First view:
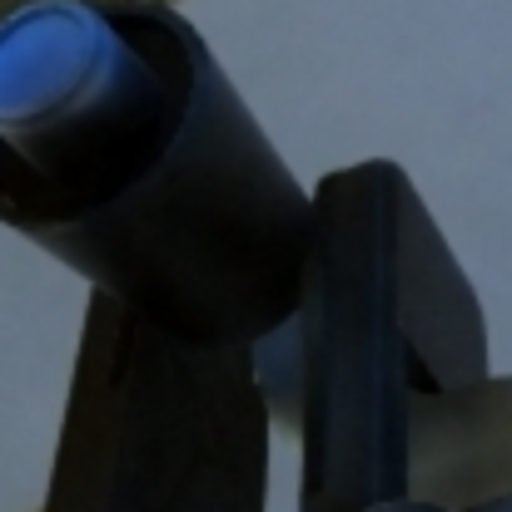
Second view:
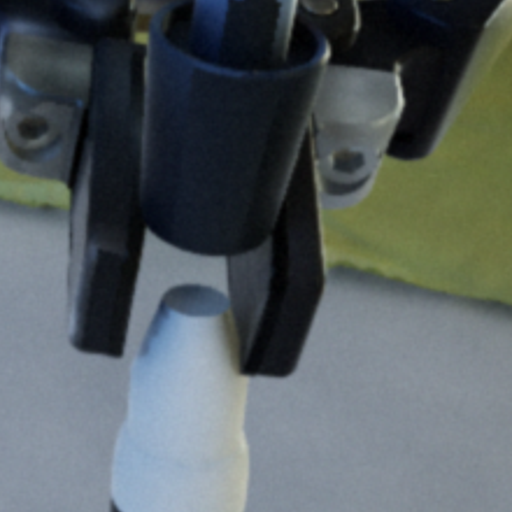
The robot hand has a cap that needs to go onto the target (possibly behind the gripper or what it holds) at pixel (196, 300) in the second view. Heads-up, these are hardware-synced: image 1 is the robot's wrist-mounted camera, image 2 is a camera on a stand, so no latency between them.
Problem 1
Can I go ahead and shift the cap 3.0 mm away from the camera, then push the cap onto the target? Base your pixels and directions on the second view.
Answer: No. Swing the cap's rear end 4° left and 8° away from the camera, pivoting on its leading end. Then make that move, and guide it straight on.
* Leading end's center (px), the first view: (237, 264)
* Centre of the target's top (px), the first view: (295, 347)
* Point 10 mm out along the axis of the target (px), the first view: (250, 309)
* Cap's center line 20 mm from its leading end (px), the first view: (111, 136)
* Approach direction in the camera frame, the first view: [0.32, 0.42, 0.85]
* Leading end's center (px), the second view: (205, 218)
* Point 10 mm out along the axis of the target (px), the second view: (203, 225)
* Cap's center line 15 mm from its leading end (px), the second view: (226, 104)
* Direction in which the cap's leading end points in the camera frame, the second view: [-0.08, 0.85, 0.51]
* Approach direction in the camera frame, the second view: [-0.03, 0.92, 0.38]
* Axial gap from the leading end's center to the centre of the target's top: 12.5 mm
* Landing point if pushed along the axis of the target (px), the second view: (196, 312)
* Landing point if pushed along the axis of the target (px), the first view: (293, 314)
